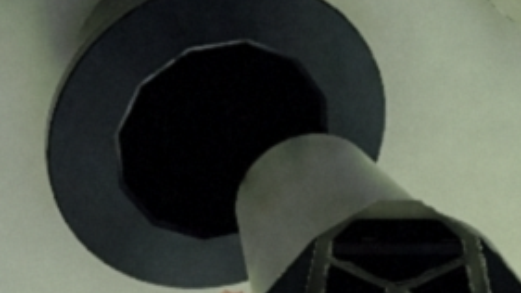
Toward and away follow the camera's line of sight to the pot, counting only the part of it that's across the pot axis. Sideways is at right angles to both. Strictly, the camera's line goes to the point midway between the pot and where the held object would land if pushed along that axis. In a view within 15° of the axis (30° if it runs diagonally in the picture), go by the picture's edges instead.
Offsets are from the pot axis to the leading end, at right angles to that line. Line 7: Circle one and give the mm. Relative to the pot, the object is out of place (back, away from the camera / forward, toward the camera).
Back, away from the camera, 7 mm
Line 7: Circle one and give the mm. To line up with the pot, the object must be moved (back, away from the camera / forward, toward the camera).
Forward, toward the camera, 7 mm
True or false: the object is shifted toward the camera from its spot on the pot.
False
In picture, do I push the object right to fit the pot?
No
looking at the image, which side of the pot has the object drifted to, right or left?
right
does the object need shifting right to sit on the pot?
no
